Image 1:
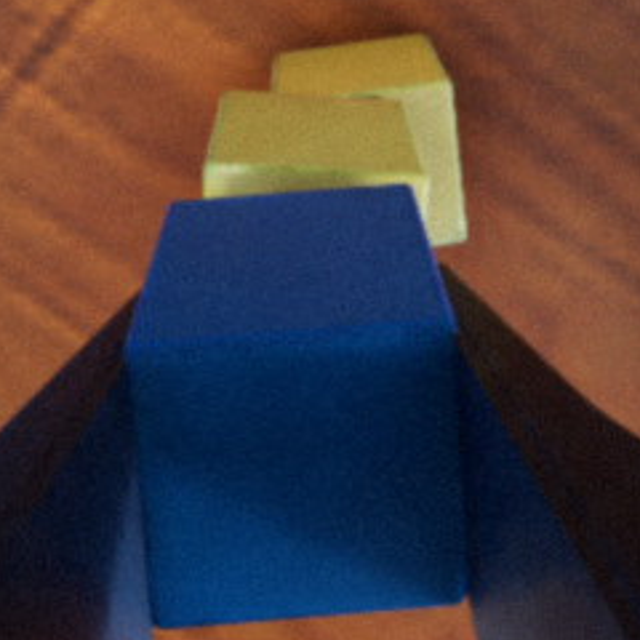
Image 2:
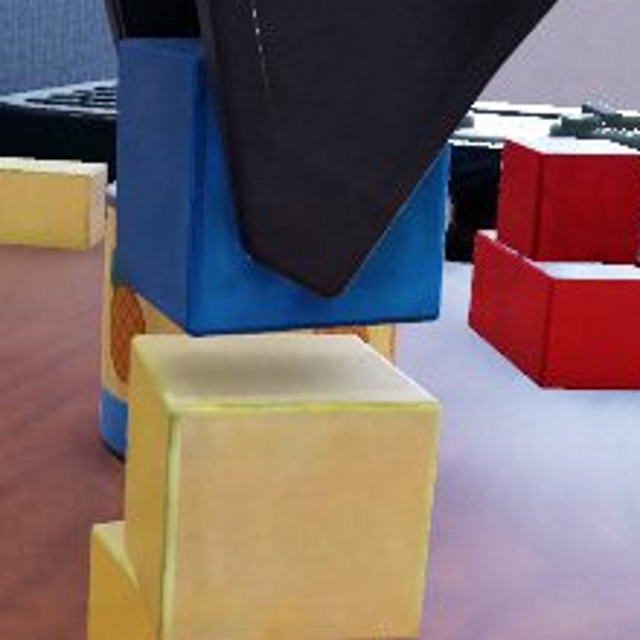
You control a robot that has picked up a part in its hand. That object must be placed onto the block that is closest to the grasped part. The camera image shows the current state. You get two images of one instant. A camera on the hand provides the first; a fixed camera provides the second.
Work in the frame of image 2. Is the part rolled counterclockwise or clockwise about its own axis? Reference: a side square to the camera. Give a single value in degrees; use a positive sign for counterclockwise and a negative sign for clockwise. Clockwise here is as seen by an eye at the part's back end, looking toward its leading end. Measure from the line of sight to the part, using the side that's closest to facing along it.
23

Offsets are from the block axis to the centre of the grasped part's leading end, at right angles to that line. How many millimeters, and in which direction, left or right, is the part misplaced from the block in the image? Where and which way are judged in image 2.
1 mm, left

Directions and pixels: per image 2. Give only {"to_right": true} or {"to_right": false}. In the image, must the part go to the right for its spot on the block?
{"to_right": true}

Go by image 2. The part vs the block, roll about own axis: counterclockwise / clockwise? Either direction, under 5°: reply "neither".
Counterclockwise

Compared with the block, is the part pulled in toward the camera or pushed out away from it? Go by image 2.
Pulled in

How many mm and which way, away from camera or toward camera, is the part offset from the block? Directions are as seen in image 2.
2 mm toward the camera.
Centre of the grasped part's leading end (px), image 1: x=298, y=304
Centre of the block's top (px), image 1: x=312, y=278
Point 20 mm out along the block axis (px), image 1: x=316, y=377
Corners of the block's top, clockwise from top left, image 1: x=202, y=164, x=431, y=170, x=415, y=385, x=198, y=381
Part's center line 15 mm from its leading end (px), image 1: x=299, y=383
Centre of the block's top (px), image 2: x=272, y=365
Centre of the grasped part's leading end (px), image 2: x=267, y=299
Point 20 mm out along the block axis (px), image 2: x=283, y=201
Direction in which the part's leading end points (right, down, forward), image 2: [-0.01, 0.98, 0.21]
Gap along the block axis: 9 mm
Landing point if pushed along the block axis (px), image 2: x=263, y=370
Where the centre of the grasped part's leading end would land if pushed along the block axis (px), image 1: x=298, y=266

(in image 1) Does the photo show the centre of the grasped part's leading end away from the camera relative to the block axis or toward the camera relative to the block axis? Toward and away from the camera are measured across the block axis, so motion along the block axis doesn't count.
Toward

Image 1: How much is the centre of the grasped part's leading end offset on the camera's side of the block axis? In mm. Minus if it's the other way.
2
